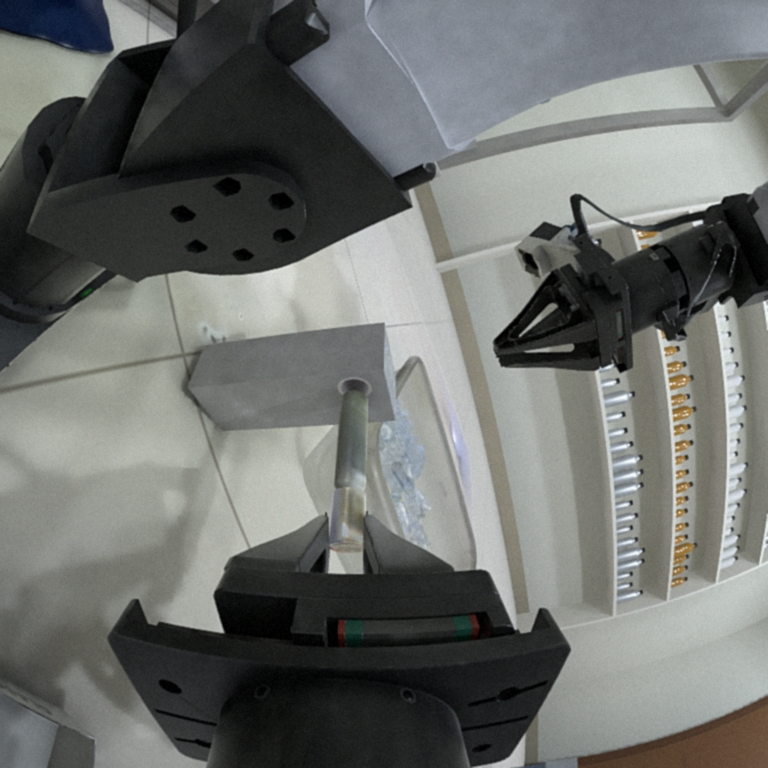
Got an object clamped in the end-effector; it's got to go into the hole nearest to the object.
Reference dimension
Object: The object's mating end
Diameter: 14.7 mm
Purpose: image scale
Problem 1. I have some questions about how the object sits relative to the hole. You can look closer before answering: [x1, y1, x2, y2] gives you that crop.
[290, 320, 450, 480]
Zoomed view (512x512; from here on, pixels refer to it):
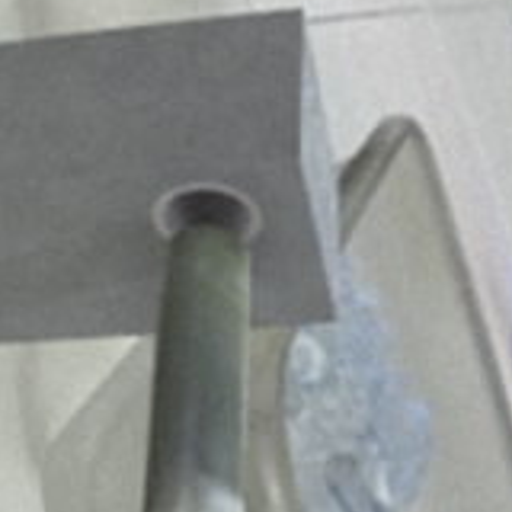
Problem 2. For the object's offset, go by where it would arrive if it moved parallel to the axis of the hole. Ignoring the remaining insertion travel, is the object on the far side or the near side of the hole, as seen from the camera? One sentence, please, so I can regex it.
It is on the far side.
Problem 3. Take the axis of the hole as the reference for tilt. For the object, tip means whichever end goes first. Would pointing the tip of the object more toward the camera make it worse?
No
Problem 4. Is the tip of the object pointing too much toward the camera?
No
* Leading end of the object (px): (206, 249)
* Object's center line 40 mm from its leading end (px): (194, 459)
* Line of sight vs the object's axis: 51°
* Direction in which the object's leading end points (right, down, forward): [0.00, -0.75, 0.66]
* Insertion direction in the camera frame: [0.01, -0.77, 0.63]
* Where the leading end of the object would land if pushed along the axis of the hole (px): (208, 226)
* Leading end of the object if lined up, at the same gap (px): (205, 242)
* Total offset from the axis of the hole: 2.0 mm
